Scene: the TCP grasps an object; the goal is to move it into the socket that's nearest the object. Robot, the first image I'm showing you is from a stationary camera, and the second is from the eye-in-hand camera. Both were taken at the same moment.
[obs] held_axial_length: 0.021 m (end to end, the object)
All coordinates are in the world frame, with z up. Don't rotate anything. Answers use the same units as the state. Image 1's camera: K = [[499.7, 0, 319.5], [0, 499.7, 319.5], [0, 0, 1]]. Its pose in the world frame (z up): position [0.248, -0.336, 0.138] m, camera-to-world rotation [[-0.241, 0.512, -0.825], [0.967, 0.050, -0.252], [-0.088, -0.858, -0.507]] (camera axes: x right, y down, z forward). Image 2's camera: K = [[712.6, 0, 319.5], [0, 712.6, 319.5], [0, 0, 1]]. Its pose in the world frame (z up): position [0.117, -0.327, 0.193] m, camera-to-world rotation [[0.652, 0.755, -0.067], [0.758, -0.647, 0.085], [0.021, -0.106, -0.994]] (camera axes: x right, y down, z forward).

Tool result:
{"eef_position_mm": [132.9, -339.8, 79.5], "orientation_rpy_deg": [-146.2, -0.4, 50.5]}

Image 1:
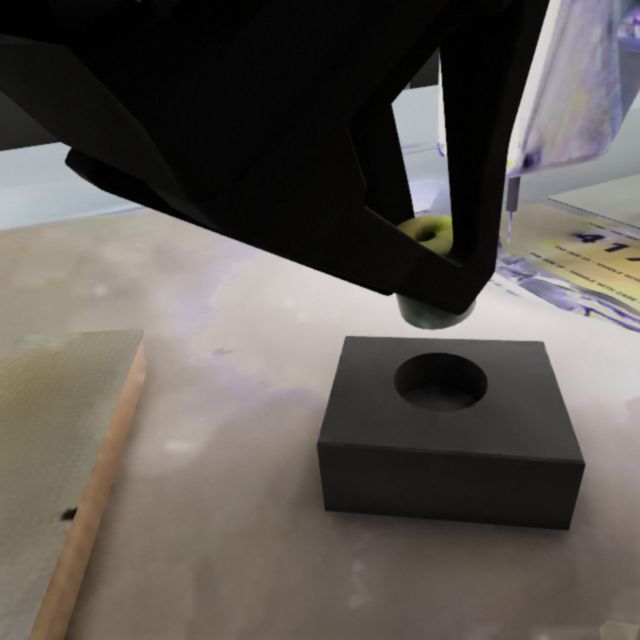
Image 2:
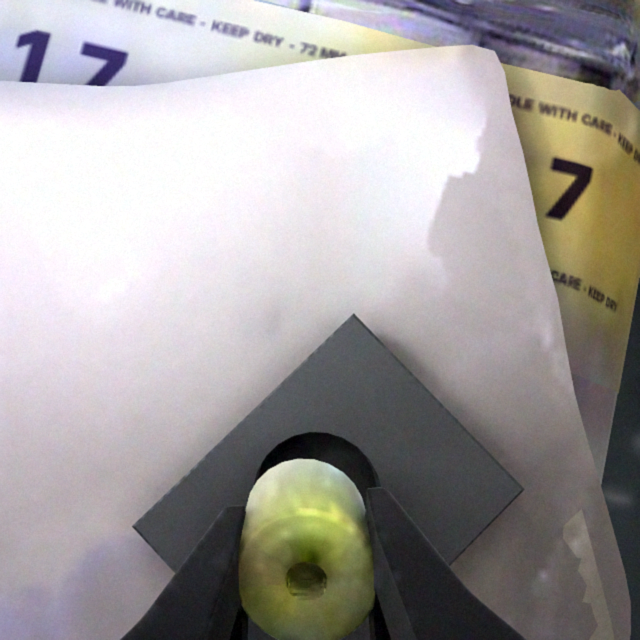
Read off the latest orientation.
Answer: [-146.2, -0.4, 50.5]
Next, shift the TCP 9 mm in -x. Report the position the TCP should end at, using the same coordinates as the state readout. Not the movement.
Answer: [123.9, -339.8, 79.5]
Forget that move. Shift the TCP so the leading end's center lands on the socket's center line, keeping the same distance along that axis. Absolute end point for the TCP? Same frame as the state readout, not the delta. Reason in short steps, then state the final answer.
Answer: Now at [132.9, -339.8, 79.5]
Move by [1.8, 1.5, 0.0]
x: 132.9 + 1.8 = 134.7
y: -339.8 + 1.5 = -338.3
z: 79.5 + 0.0 = 79.5
=> [134.7, -338.3, 79.5]
